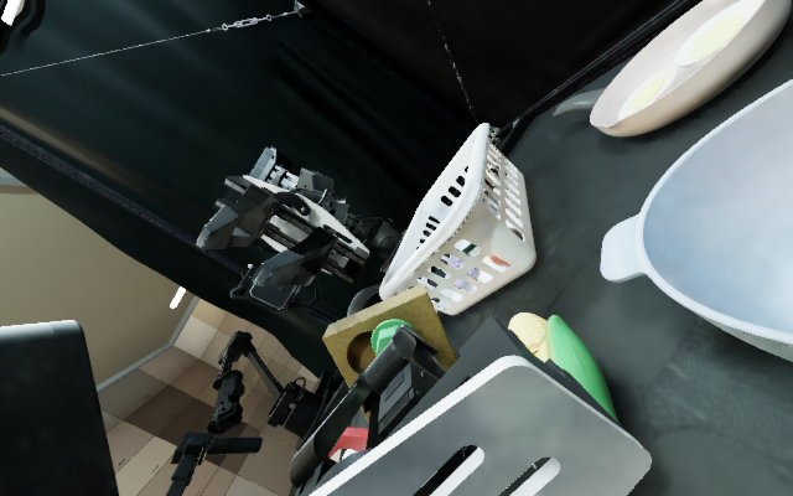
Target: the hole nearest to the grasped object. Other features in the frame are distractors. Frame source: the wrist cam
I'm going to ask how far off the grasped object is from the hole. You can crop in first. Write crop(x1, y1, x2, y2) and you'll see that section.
crop(320, 240, 480, 400)
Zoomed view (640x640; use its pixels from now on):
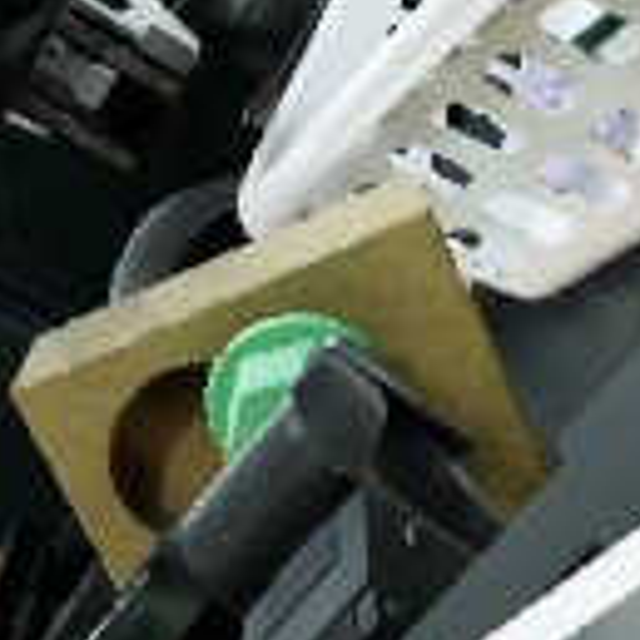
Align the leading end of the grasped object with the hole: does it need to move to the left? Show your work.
Leading end at [300, 396], hole at [208, 456]
Gap along the axis ≈ 4.6 mm
Pushed straight in, it lands at [299, 384]
Its miss has a component of 86.9 px to the right
Scale that way ≈ 5.23 px/mm
Offset = 86.9 / 5.23 = 16.6 mm
Final answer: Yes
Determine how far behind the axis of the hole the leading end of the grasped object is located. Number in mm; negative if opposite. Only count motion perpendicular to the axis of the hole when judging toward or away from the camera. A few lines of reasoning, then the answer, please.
Leading end at [300, 396], hole at [208, 456]
Gap along the axis ≈ 4.6 mm
Pushed straight in, it lands at [299, 384]
Its miss has a component of 76.5 px toward the viewer
Scale that way ≈ 4.82 px/mm
Offset = 76.5 / 4.82 = 15.9 mm
Final answer: -15.9
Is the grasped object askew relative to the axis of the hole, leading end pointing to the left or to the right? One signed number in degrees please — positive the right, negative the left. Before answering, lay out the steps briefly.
Leading end at [300, 396]
10 mm back along its center line: [299, 431]
If it were straight, that would be at [301, 427]
The difference has a component of 1.1 px to the left
At about 5.69 px/mm, that's 1.1 / 5.69 = 0.2 mm
Its rear end leans asin(0.2 / 10) = 1° that way, so its leading end points to the right
Final answer: +1
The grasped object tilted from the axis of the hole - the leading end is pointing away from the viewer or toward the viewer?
Toward
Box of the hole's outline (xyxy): [107, 362, 309, 547]
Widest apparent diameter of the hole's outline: 203 px
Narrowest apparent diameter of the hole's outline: 184 px
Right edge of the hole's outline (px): [309, 460]
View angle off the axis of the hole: 33 degrees
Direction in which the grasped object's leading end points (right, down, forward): [0.00, -0.24, 0.97]
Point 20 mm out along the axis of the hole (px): [200, 525]
